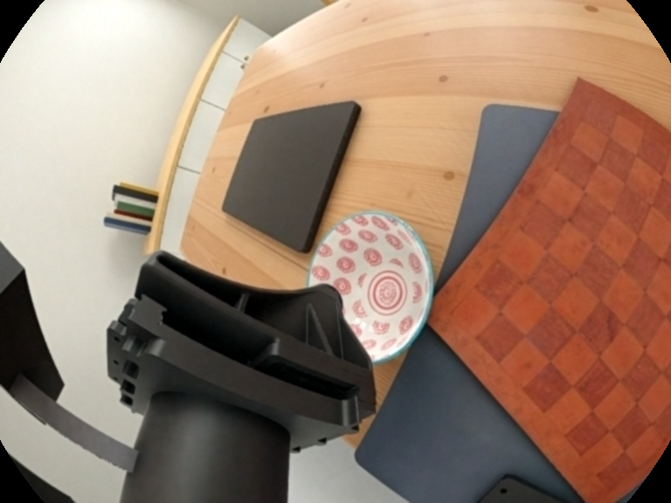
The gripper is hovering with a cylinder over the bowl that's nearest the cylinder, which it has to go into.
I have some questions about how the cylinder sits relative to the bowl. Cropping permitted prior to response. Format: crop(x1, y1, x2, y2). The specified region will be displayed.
crop(250, 120, 560, 430)
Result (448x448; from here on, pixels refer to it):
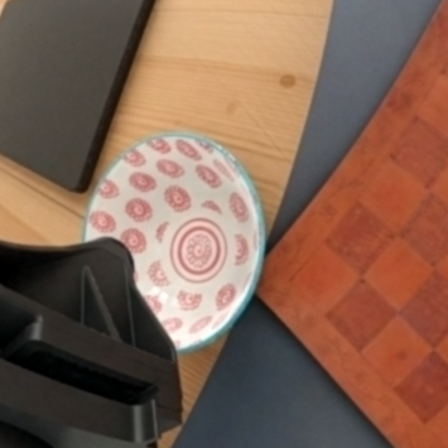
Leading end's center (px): [110, 264]
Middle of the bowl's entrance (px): [157, 242]
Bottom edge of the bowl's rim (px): [150, 348]
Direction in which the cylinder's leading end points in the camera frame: [0.48, -0.09, 0.87]
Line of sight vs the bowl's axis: 37°
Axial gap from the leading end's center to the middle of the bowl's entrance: 23.9 mm
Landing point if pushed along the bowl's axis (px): [140, 265]
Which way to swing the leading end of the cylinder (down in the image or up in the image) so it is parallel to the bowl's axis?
Down
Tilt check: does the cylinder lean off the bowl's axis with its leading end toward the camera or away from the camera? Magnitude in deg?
Away, 13°
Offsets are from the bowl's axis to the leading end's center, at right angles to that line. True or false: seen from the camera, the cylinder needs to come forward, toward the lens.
True
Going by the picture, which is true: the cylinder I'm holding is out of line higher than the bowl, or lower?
lower
